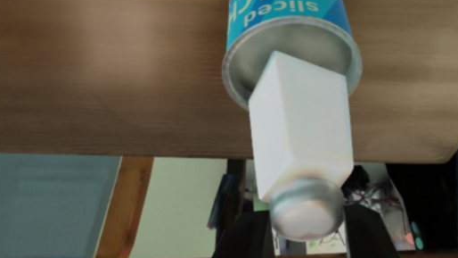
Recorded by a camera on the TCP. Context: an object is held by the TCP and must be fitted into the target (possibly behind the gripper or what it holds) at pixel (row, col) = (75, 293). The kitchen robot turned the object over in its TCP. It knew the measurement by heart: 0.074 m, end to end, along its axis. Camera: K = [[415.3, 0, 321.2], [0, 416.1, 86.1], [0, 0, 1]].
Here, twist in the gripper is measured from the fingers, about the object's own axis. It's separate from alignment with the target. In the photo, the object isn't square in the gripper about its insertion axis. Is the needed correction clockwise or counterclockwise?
Counterclockwise

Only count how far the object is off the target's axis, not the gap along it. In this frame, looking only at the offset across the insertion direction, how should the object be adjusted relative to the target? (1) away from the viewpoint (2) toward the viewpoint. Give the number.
2

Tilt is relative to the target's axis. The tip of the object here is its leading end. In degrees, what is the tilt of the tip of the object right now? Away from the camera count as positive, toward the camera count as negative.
+6°
